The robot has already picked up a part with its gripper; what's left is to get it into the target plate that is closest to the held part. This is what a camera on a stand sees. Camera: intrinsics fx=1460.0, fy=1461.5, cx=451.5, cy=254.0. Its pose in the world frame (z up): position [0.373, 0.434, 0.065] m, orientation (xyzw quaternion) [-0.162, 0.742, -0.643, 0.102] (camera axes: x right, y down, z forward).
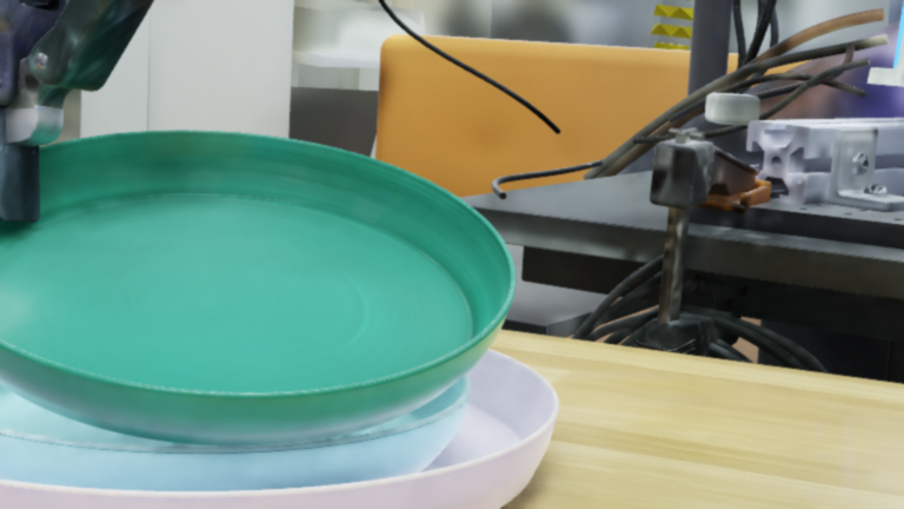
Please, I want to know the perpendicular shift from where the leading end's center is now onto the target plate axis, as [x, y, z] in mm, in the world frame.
[15.7, -10.5, 0.0]

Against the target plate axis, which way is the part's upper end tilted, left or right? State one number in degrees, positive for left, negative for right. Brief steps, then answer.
Leading end at [222, 305]
20 mm back along its center line: [226, 249]
If it were straight, that would be at [224, 244]
The difference has a component of 1.6 px right
At about 3.18 px/mm, that's 1.6 / 3.18 = 0.5 mm
Its upper end leans asin(0.5 / 20) = 1° that way, so its leading end points left
Answer: -1

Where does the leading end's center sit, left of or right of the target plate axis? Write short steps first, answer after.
Leading end at [222, 305], target plate at [195, 369]
Gap along the axis ≈ 25.3 mm
Pushed straight in, it lands at [220, 381]
Its miss has a component of 24.9 px right
Scale that way ≈ 3.07 px/mm
Offset = 24.9 / 3.07 = 8.1 mm
Answer: right

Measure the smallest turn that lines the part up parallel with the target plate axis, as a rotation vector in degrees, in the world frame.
[14, 10, 0]

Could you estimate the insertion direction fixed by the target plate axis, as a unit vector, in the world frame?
[0.00, 0.00, -1.00]

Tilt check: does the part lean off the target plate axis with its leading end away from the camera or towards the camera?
away

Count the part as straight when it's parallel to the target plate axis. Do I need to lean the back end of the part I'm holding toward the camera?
No.

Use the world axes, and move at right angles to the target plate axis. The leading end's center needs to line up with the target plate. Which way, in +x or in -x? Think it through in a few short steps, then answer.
Move right ≈ -8.1 mm, along [-0.86, -0.51, 0.00]
Move away from the camera ≈ 17.1 mm, along [0.51, -0.86, 0.00]
x: -8.1 × -0.86 + 17.1 × 0.51 = 15.7 mm
Answer: +x

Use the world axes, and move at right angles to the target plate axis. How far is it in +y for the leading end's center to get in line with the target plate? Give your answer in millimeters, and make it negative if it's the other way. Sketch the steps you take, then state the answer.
Move right ≈ -8.1 mm, along [-0.86, -0.51, 0.00]
Move away from the camera ≈ 17.1 mm, along [0.51, -0.86, 0.00]
y: -8.1 × -0.51 + 17.1 × -0.86 = -10.6 mm
Answer: -10.6

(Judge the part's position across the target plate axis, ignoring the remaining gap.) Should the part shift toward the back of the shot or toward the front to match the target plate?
Toward the back

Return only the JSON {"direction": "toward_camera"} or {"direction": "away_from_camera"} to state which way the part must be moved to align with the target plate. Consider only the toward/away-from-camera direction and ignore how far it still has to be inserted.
{"direction": "away_from_camera"}
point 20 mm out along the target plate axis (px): [197, 310]
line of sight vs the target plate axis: 76 degrees
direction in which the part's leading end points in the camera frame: [-0.12, 0.89, 0.43]
